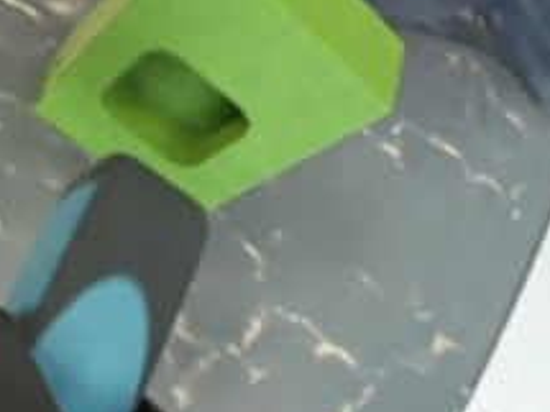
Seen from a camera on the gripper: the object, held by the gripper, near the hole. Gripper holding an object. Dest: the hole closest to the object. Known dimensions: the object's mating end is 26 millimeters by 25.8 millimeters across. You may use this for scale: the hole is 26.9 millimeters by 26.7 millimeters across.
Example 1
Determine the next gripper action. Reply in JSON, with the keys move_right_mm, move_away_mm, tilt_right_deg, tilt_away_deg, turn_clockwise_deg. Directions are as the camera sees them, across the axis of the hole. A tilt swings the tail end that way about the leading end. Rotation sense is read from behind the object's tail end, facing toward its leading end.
{"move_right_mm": -1.9, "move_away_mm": -5.0, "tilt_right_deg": -1, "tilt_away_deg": -8, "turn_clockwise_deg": 0}

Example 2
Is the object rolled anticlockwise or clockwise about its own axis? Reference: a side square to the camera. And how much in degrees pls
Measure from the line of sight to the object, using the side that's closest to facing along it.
20° clockwise

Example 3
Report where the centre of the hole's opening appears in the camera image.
[172, 112]

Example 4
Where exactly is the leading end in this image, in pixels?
[144, 189]

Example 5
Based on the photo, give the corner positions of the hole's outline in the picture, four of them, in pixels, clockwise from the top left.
[90, 101], [157, 38], [261, 125], [184, 174]

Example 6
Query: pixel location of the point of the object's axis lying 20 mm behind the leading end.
[104, 274]

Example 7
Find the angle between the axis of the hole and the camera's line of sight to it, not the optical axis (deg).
47

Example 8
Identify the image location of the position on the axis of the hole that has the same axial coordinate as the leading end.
[142, 172]

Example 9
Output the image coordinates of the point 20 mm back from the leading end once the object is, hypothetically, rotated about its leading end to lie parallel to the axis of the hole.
[105, 268]

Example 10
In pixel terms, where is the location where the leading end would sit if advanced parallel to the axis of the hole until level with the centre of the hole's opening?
[173, 130]

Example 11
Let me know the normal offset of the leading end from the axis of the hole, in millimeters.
5
